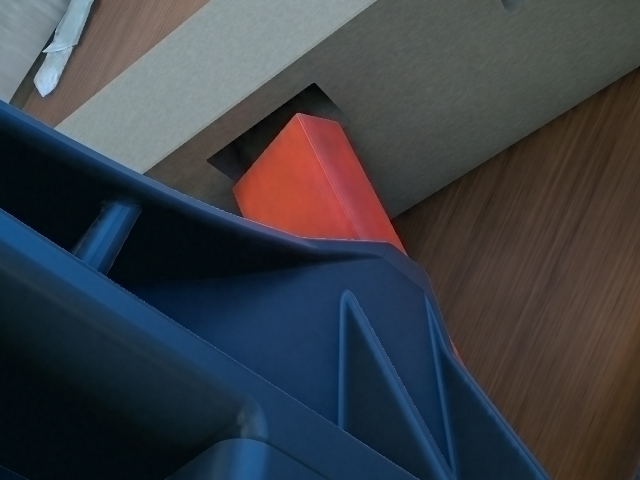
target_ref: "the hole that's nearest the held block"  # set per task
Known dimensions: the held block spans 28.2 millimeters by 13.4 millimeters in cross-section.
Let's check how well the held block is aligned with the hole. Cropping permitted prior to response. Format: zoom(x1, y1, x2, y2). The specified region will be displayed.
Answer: zoom(90, 40, 390, 340)
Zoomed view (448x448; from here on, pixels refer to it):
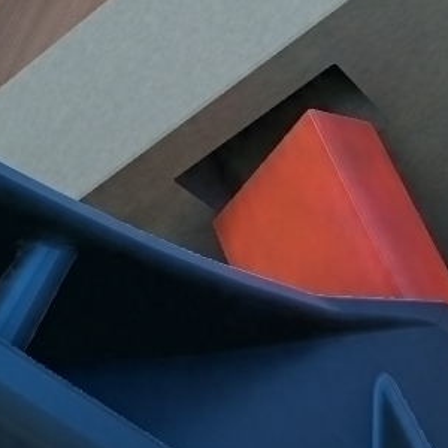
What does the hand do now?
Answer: Tilt the held block's rear end 4 degrees left and 9 degrees to the near side, pivoting on its leading end. Roll it 21 degrees clockwise, as seen from its rear end. Then slide it straight in.
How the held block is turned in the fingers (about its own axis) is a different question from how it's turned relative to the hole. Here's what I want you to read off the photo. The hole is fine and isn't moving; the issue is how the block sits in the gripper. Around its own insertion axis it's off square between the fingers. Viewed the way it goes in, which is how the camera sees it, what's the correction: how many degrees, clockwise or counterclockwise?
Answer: 7 degrees clockwise
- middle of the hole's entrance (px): (283, 150)
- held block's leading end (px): (289, 172)
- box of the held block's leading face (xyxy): [210, 106, 371, 229]
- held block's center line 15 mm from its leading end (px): (323, 247)
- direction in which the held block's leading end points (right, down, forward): [-0.38, -0.83, 0.42]
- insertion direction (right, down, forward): [-0.29, -0.78, 0.56]
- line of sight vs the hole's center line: 47 degrees
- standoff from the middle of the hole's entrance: 5.2 mm
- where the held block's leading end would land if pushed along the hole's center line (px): (281, 150)
